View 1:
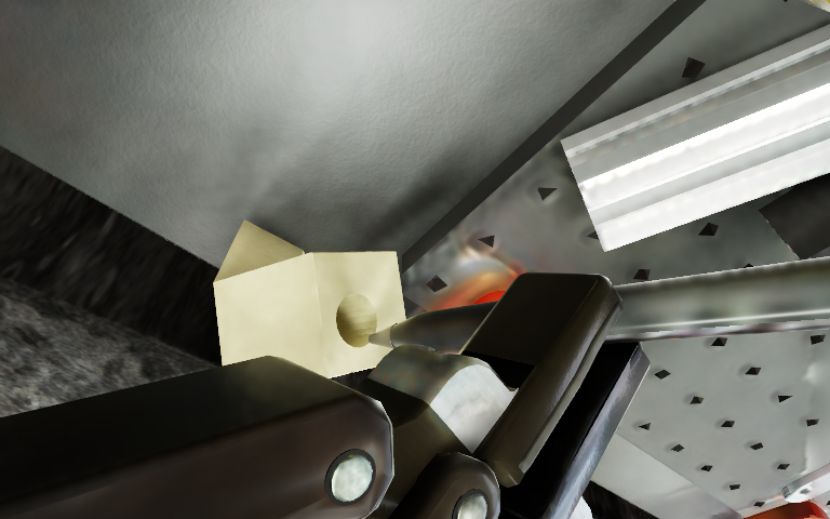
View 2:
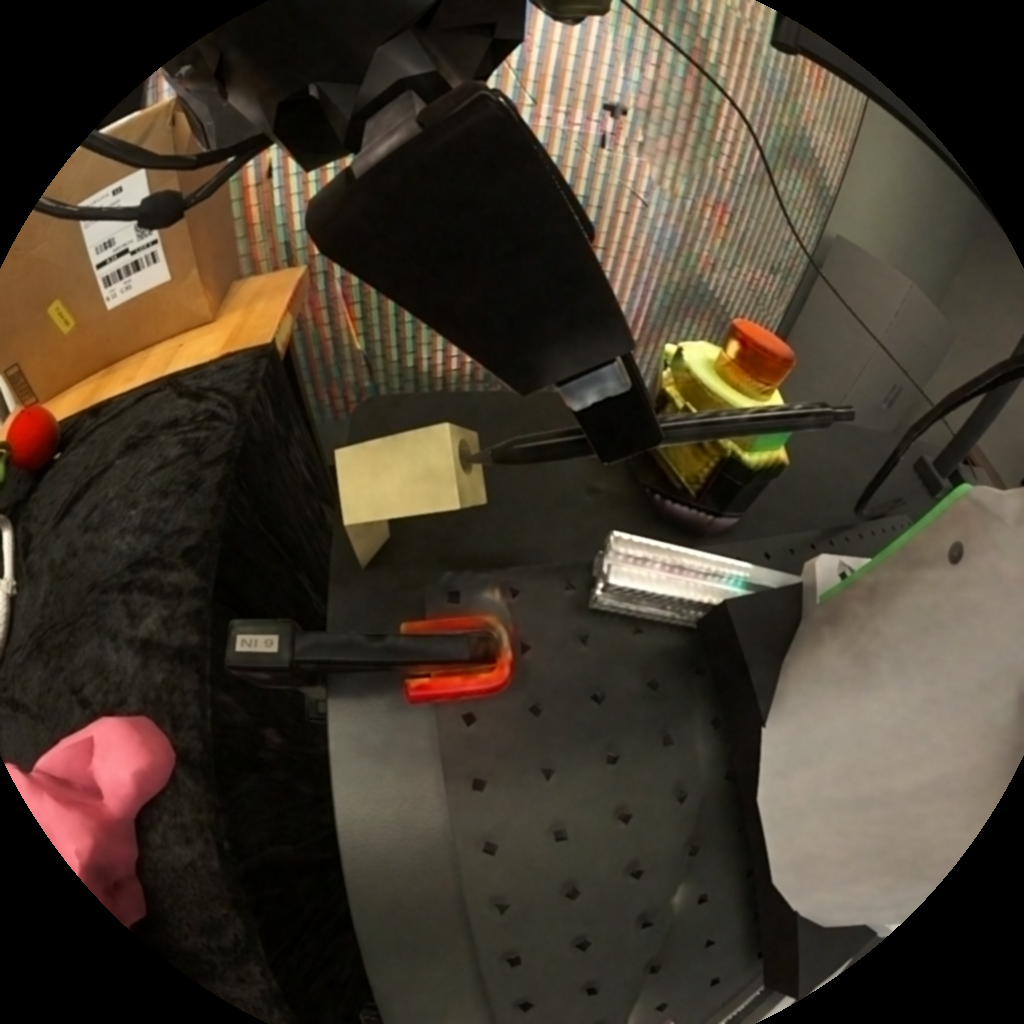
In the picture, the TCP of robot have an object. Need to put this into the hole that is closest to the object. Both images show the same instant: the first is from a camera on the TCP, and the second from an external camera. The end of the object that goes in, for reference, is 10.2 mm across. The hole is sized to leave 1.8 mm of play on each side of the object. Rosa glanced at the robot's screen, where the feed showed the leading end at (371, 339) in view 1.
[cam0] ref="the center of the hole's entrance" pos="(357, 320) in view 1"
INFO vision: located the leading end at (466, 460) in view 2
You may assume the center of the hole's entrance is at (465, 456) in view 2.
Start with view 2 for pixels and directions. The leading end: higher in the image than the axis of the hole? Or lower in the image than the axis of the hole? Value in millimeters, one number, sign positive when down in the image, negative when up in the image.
1.3
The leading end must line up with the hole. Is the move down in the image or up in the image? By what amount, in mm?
1.3 mm up
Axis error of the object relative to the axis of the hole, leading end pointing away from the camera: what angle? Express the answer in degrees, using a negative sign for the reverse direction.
0.5
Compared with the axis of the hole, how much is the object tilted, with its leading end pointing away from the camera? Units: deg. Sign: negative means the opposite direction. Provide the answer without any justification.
0.5
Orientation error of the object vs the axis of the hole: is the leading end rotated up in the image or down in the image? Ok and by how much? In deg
0.2 degrees up
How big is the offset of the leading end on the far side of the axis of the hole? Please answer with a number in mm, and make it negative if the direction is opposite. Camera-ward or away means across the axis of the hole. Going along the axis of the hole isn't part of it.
-5.5
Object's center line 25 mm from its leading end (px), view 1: (446, 331)
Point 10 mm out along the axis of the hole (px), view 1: (384, 316)
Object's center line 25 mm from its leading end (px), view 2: (535, 448)
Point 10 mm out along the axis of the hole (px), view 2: (491, 452)
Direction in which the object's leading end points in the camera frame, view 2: [-0.96, 0.12, 0.26]
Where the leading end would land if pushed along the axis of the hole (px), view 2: (461, 461)
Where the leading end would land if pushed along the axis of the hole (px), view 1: (365, 340)
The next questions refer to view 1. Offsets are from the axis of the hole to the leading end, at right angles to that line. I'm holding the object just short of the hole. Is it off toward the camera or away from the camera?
It's off away from the camera.
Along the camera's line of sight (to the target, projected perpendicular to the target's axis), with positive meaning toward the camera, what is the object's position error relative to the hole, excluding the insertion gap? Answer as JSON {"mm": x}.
{"mm": -2.0}
